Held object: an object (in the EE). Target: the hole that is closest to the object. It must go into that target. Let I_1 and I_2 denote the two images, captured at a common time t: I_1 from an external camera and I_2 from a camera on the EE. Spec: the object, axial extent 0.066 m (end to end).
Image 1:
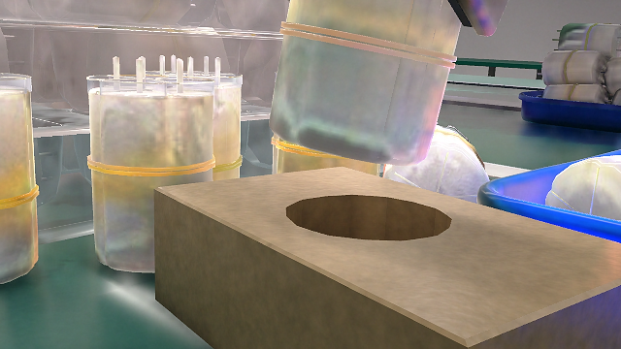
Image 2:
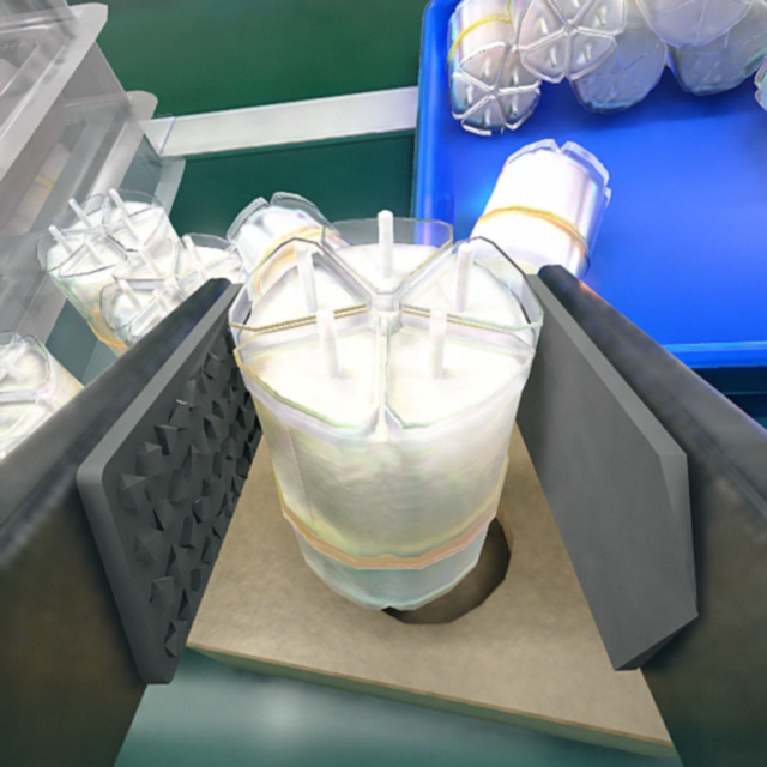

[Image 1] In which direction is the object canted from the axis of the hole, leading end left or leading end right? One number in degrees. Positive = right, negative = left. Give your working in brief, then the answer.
Leading end at (345, 146)
30 mm back along its center line: (373, 17)
If it were straight, that would be at (352, 15)
The difference has a component of 21.0 px right
At about 4.43 px/mm, that's 21.0 / 4.43 = 4.7 mm
Its upper end leans asin(4.7 / 30) = 9° that way, so its leading end points left
So: -9

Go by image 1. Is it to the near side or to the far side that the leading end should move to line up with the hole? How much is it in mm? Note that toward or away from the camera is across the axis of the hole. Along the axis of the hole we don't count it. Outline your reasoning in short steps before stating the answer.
Image 1: leading end at (345, 146), hole at (367, 214)
Image 2: leading end at (391, 520), hole at (425, 534)
Let g be the gap along the axis, d the offset away from image 1's camera, and s the offset to the right in image 1
s ≈ -6.0 mm
In image 1 it looks 15.9 mm out along the axis: 0.96 g + 0.27 d + 0.01 s = 15.9
In image 2 it looks 4.3 mm out along the axis: 0.35 g + 0.85 d + 0.41 s = 4.3
Solving: g = 16.3 mm, d = 1.3 mm
So: 1.3 mm to the near side

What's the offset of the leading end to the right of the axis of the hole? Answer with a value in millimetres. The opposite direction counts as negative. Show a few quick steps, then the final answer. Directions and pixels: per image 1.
Leading end at (345, 146), hole at (367, 214)
Gap along the axis ≈ 16.1 mm
Pushed straight in, it lands at (342, 211)
Its miss has a component of 25.3 px left
Scale that way ≈ 4.18 px/mm
Offset = 25.3 / 4.18 = 6.1 mm
So: -6.1
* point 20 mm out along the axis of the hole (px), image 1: (372, 131)
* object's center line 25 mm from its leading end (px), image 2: (389, 452)
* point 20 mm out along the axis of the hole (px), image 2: (416, 499)
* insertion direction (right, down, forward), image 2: [0.14, 0.56, 0.81]
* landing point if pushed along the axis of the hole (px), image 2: (401, 545)
